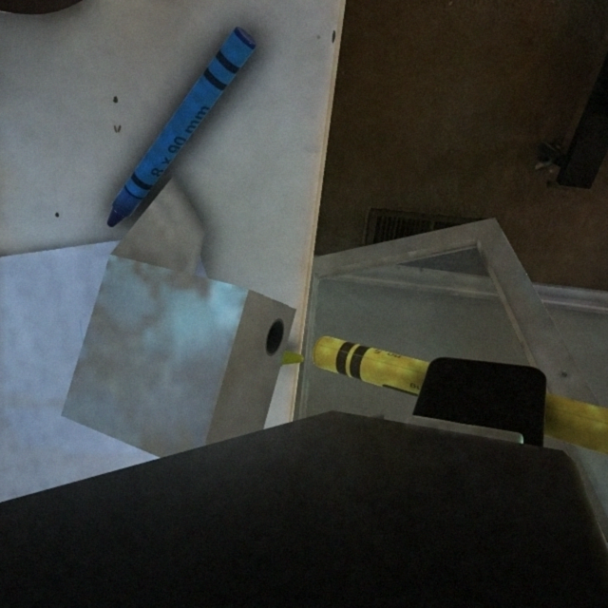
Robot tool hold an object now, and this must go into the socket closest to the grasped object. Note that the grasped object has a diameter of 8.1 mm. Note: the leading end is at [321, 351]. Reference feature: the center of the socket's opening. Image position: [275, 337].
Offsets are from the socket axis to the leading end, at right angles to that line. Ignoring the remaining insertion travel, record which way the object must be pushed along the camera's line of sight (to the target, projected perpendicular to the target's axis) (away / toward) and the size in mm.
Away, 4 mm
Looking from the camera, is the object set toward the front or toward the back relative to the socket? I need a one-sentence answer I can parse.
It is set toward the front.
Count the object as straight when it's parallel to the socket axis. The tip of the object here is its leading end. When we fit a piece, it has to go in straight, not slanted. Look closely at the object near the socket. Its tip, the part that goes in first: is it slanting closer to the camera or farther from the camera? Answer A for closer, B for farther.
B
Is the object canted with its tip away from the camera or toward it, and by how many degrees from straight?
Tip away from the camera, 13°
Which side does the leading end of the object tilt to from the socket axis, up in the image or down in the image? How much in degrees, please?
0°
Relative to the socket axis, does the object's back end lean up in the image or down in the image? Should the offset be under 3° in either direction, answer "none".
none
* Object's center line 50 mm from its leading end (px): [529, 409]
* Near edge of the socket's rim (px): [268, 335]
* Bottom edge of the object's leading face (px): [316, 366]
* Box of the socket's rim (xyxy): [266, 320, 282, 353]
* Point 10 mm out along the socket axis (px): [308, 346]
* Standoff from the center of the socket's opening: 15 mm
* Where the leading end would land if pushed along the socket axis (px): [268, 336]
